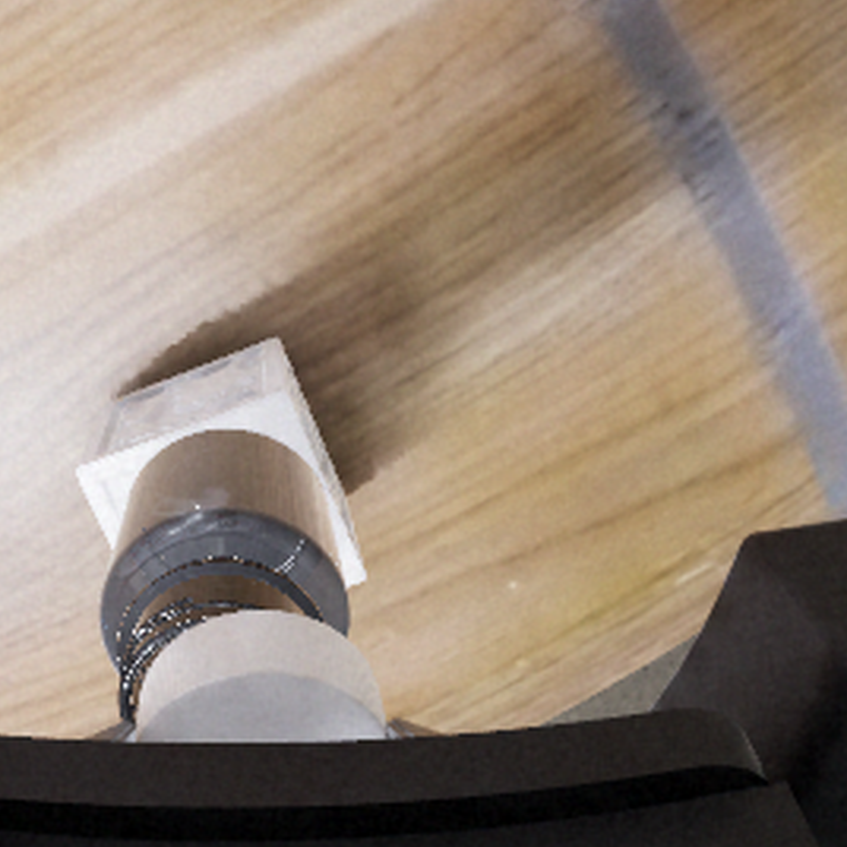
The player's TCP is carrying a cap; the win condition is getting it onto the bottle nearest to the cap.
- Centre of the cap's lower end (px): (259, 711)
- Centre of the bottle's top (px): (221, 708)
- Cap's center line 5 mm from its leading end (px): (260, 729)
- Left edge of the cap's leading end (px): (139, 710)
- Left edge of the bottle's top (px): (116, 705)
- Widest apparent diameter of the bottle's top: 209 px
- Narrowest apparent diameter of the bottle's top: 166 px
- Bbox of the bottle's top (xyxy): [117, 620, 326, 786]
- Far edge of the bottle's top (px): (222, 787)
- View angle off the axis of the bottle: 34°
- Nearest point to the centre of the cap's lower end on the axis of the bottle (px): (221, 722)
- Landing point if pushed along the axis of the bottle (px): (259, 697)
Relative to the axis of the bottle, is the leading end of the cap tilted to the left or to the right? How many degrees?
0°
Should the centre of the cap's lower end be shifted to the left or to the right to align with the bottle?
Left
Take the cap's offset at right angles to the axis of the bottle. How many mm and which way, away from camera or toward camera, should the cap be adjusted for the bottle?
2 mm away from the camera.
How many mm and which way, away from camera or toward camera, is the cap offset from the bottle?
2 mm toward the camera.
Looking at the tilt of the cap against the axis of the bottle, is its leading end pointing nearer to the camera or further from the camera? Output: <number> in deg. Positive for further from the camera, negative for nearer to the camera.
1
